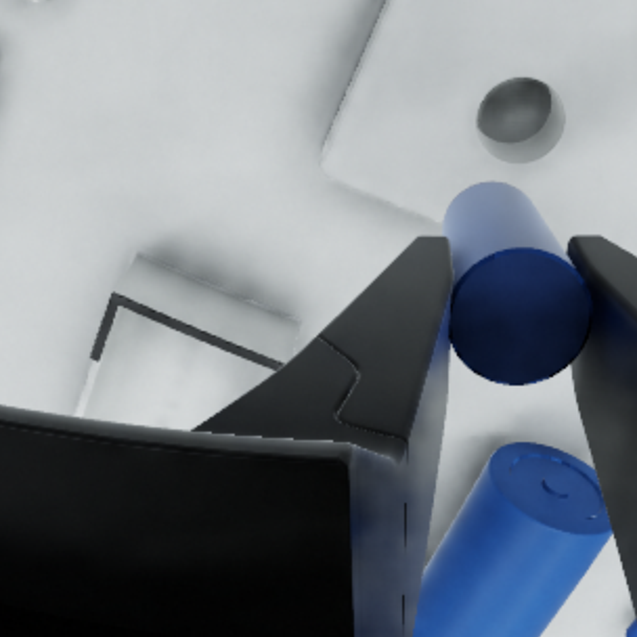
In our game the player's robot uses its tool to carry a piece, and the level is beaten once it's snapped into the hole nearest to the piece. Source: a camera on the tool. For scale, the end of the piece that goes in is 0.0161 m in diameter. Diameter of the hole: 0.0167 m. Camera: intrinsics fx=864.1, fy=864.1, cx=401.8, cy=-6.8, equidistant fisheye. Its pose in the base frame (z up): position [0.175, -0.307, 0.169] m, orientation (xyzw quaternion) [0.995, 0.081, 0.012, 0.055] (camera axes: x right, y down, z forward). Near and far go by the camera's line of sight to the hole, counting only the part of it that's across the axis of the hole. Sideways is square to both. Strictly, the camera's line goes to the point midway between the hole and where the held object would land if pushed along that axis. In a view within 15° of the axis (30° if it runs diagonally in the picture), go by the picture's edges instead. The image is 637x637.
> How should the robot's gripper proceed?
Tilt the piece's back end 11° farther from the camera, pivoting on its leading end. Shift the piece 12.2 mm right and 7.3 mm closer to the camera. Then push it straight in.

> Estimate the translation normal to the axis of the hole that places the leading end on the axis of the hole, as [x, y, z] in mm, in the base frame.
[6.3, 12.8, 0.0]

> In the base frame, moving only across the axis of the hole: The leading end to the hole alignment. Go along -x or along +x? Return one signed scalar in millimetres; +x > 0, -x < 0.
6.3

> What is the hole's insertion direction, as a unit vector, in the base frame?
[0.00, 0.00, -1.00]

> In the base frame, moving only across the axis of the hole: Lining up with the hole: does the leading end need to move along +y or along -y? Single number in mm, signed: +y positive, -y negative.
12.8
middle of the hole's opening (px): (521, 121)
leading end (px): (491, 228)
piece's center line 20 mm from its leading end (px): (501, 256)
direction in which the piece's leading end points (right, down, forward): [0.03, 0.07, 1.00]
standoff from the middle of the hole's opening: 24.9 mm
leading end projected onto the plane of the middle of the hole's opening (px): (476, 180)
